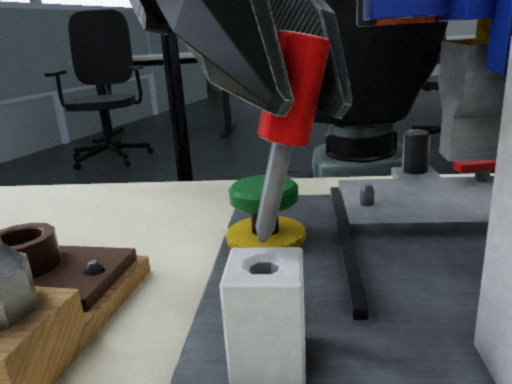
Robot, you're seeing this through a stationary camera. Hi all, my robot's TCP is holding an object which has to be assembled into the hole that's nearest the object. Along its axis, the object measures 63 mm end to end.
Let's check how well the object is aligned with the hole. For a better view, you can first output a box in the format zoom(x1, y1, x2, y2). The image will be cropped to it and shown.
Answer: zoom(170, 150, 350, 330)
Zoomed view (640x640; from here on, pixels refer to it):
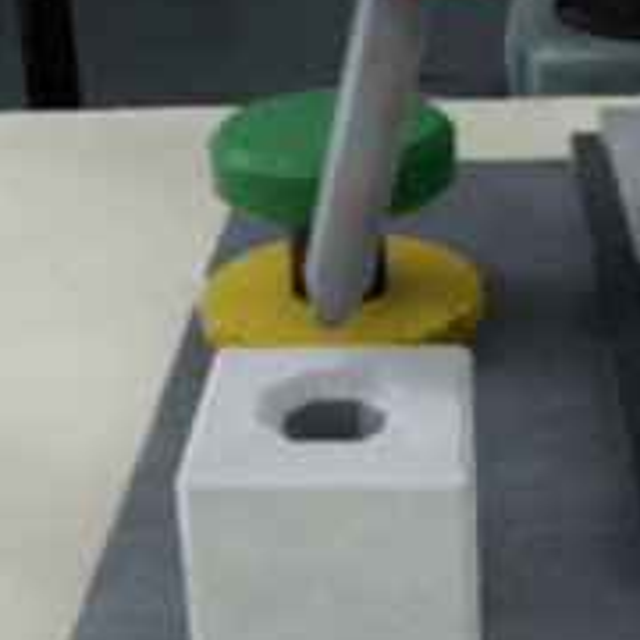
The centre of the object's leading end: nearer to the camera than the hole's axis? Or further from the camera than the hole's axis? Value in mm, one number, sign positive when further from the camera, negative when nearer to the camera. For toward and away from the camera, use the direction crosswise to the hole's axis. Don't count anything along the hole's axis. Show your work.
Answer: Bottom at (328, 326), hole at (332, 404)
Gap along the axis ≈ 4.6 mm
Pushed straight in, it lands at (330, 372)
Its miss has a component of 32.1 px further from the camera
Scale that way ≈ 5.35 px/mm
Offset = 32.1 / 5.35 = 6.0 mm
Answer: 6.0
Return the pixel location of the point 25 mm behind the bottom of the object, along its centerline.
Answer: (382, 58)
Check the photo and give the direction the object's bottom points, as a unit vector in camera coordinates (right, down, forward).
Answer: [-0.18, 0.94, 0.29]
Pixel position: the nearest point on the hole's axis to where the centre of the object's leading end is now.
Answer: (330, 356)
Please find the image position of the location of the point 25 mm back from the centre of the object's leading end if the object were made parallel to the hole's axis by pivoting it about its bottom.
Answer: (311, 56)
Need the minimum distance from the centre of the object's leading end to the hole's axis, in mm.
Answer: 6.0 mm
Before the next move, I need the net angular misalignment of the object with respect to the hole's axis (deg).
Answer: 14 degrees
